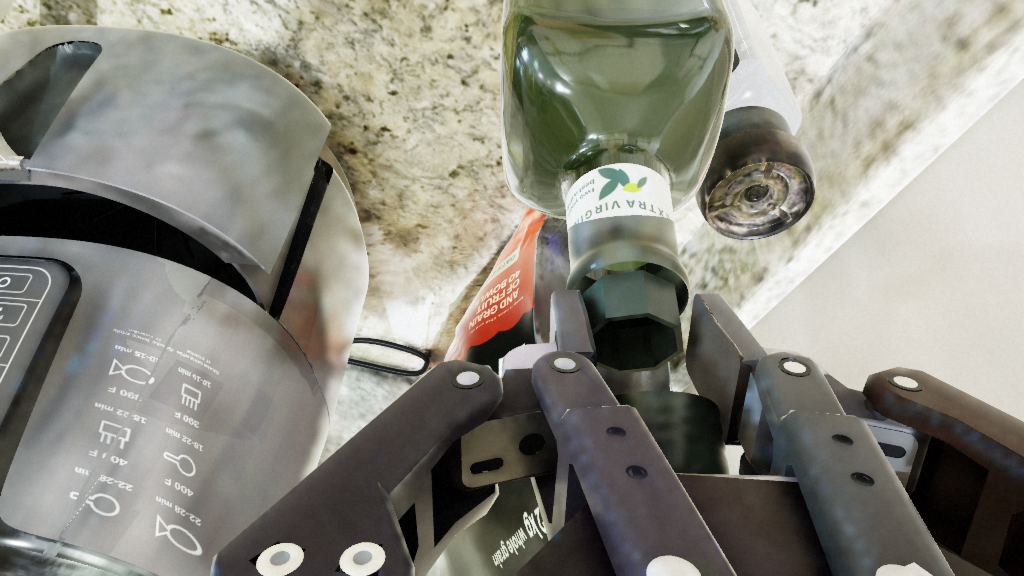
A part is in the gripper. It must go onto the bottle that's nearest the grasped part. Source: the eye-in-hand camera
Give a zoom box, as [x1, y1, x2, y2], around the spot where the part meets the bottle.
[550, 250, 800, 500]
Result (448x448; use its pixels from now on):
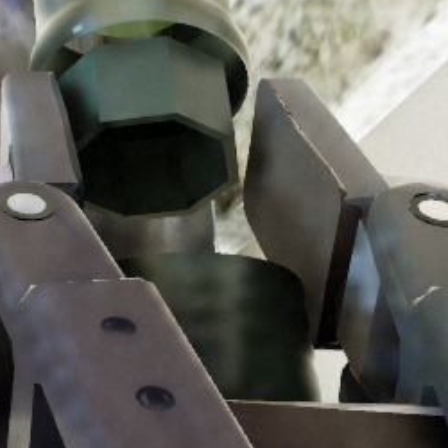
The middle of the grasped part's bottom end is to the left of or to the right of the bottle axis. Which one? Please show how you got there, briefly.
Leading end at (176, 296), bottle at (148, 170)
Gap along the axis ≈ 19.6 mm
Pushed straight on, it lands at (162, 170)
Its miss has a component of 13.4 px right
Scale that way ≈ 7.41 px/mm
Offset = 13.4 / 7.41 = 1.8 mm
=> right
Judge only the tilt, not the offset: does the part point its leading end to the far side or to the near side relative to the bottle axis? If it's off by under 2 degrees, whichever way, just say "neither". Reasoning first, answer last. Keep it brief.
Leading end at (176, 296)
10 mm back along its center line: (184, 375)
If it were straight, that would be at (184, 369)
The difference has a component of 6.9 px to the far side
At about 3.76 px/mm, that's 6.9 / 3.76 = 1.8 mm
Its tail end leans asin(1.8 / 10) = 10° that way, so its leading end points to the near side
=> near side
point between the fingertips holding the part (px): (149, 134)
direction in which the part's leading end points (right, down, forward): [0.01, -0.87, 0.50]
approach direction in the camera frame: [0.03, -0.76, 0.65]
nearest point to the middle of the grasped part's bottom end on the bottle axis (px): (162, 297)
